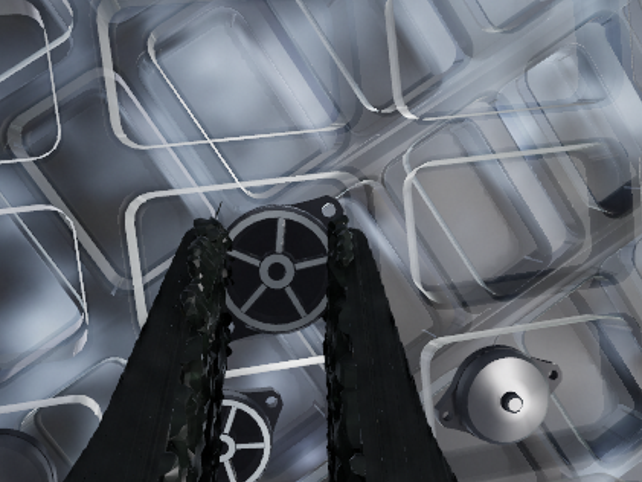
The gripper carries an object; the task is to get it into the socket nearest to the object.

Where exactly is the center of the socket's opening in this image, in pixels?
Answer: x=255, y=257

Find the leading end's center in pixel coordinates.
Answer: x=278, y=267

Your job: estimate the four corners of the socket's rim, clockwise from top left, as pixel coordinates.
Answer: x=118, y=194, x=365, y=166, x=381, y=315, x=140, y=352

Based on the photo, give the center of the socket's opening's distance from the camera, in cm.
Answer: 12.8 cm

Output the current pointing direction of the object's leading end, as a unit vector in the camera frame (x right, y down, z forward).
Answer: [-0.03, -0.06, 1.00]

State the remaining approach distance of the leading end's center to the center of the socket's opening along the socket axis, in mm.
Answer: Unclear when looking along the axis: probably 11 to 25 mm. A look from the side would help.

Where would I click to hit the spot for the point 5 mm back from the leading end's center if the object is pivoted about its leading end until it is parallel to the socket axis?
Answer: x=282, y=270

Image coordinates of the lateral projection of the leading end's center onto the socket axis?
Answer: x=264, y=266

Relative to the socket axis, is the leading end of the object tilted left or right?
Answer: right

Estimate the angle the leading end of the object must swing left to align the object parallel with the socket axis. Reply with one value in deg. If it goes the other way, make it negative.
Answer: 9

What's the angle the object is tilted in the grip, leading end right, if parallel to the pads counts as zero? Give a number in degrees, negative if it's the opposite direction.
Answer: 0

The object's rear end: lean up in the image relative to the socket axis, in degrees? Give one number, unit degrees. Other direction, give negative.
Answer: 1

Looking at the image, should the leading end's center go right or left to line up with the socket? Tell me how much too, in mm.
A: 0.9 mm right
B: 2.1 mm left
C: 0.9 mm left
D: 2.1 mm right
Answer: B

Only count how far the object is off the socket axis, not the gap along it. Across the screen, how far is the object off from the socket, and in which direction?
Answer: 2.1 mm to the right
